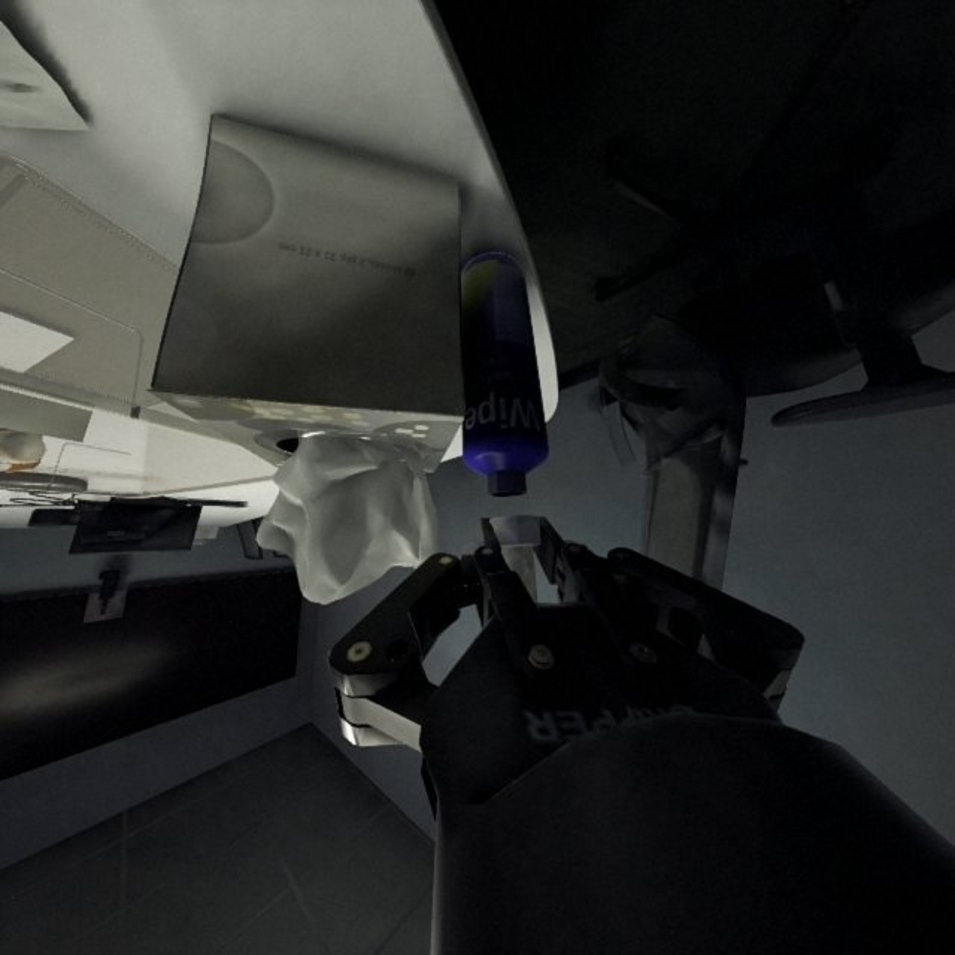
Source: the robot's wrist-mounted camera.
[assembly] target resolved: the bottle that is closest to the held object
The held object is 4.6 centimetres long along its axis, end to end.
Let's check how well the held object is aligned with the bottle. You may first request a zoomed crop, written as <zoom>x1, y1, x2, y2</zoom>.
<zoom>440, 440, 590, 590</zoom>
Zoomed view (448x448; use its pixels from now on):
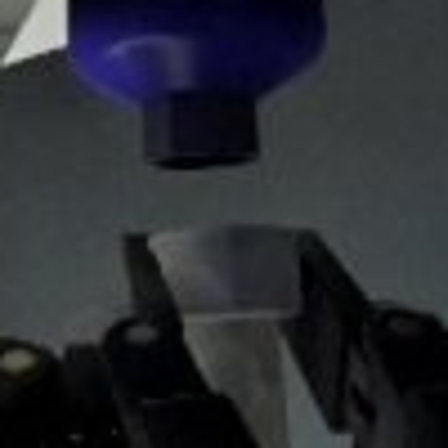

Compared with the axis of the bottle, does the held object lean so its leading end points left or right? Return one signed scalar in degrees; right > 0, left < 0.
-1

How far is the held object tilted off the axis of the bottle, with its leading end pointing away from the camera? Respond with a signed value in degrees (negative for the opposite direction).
5

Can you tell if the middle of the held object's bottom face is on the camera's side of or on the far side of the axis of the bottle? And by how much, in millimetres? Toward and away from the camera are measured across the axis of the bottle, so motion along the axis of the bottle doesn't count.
Can't tell exactly from this view: probably between 0 mm and 25 mm to the far side. I'd look again from closer, or from another side.

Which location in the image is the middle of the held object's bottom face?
[222, 236]

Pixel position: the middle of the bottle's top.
[203, 161]

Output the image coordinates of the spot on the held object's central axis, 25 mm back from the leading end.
[232, 371]

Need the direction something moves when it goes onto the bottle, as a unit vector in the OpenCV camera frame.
[-0.04, -0.98, 0.21]

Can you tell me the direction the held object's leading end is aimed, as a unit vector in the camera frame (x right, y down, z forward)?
[-0.04, -0.96, 0.29]

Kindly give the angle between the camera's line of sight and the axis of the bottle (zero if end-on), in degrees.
82°

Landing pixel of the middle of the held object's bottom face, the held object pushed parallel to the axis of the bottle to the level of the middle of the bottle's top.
[217, 164]

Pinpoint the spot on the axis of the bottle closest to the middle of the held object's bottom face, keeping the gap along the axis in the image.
[208, 236]

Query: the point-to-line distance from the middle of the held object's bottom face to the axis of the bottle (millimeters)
6 mm
